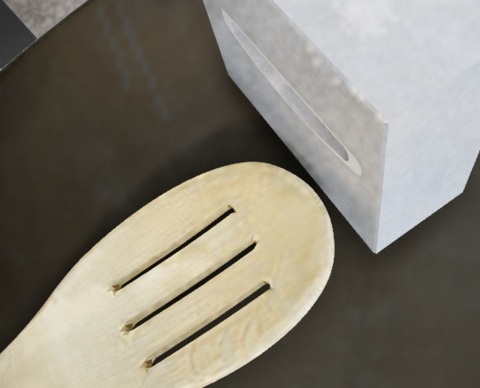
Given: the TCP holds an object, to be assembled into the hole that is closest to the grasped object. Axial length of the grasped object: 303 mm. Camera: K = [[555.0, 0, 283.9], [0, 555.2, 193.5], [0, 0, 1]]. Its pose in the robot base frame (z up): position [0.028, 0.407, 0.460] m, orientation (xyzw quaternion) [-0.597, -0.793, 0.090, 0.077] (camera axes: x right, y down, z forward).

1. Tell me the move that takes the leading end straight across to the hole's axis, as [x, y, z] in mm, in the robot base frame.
[-18.4, -22.6, 12.2]

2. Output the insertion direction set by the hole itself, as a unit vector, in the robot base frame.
[-0.77, 0.63, 0.00]

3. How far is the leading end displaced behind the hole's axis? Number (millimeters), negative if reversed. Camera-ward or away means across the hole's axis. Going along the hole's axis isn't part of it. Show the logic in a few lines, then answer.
Leading end at [320, 198], hole at [287, 92]
Gap along the axis ≈ 8.0 mm
Pushed straight in, it lands at [341, 183]
Its miss has a component of 4.1 px away from the viewer
Scale that way ≈ 0.84 px/mm
Offset = 4.1 / 0.84 = 4.9 mm
Answer: 4.9

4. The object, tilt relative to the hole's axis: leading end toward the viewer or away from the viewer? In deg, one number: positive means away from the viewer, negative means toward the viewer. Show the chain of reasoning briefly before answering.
If it were straight, the object would be seen about 79° from end-on
It's seen about 86° from end-on
Its tail end leans 86 - 79 = 7° away from the viewer, so its leading end points toward the viewer
Answer: -7

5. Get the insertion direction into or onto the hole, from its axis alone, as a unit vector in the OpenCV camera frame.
[0.82, -0.55, 0.15]

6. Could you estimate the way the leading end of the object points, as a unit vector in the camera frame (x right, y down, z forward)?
[0.84, -0.54, 0.03]
